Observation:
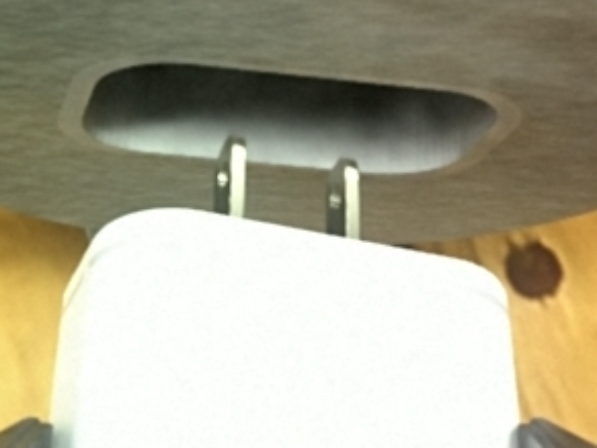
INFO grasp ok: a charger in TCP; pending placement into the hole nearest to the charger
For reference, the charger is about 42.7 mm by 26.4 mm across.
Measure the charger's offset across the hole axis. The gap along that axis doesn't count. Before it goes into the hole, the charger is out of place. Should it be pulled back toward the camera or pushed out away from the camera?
Pushed out

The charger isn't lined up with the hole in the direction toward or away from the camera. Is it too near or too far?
Too near

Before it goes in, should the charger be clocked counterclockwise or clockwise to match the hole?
counterclockwise

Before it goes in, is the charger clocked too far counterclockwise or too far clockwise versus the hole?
clockwise

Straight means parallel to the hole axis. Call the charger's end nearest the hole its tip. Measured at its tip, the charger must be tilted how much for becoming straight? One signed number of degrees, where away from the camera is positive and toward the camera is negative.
-13°

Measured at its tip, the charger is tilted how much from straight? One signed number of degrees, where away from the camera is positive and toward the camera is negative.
+13°

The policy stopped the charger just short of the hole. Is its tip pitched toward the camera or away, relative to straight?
Its tip is pitched away from the camera.
